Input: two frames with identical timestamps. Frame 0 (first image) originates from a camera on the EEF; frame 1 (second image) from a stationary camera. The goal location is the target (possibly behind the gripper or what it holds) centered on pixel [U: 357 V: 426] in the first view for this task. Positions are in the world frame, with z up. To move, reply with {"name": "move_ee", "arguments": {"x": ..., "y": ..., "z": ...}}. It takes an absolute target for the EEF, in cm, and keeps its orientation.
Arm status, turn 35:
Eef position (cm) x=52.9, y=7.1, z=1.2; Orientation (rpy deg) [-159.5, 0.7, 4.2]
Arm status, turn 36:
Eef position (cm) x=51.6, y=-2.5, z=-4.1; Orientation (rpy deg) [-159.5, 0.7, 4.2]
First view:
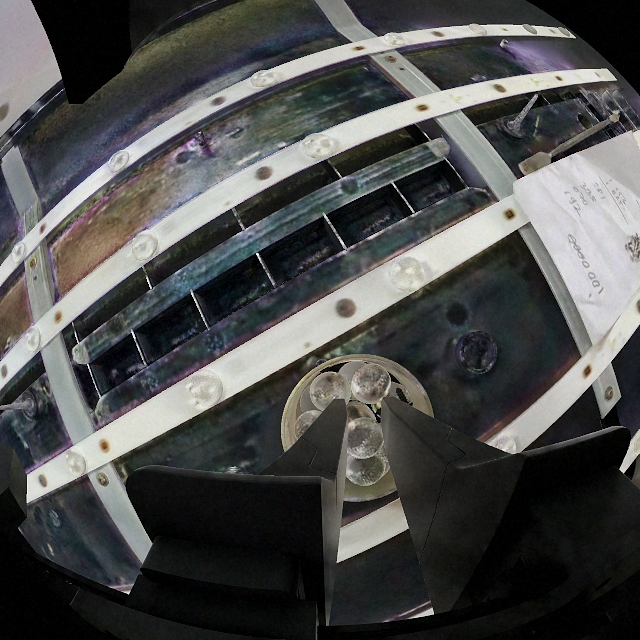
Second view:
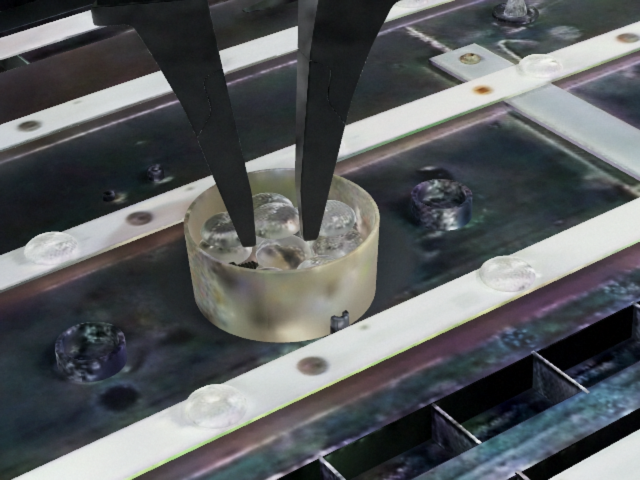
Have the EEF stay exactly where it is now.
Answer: {"name": "move_ee", "arguments": {"x": 51.6, "y": -2.5, "z": -4.1}}
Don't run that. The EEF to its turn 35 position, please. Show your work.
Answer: Now at x=51.6, y=-2.5, z=-4.1
Move by x=1.3, y=9.6, z=5.3
x: 51.6 + 1.3 = 52.9
y: -2.5 + 9.6 = 7.1
z: -4.1 + 5.3 = 1.2
=> {"name": "move_ee", "arguments": {"x": 52.9, "y": 7.1, "z": 1.2}}
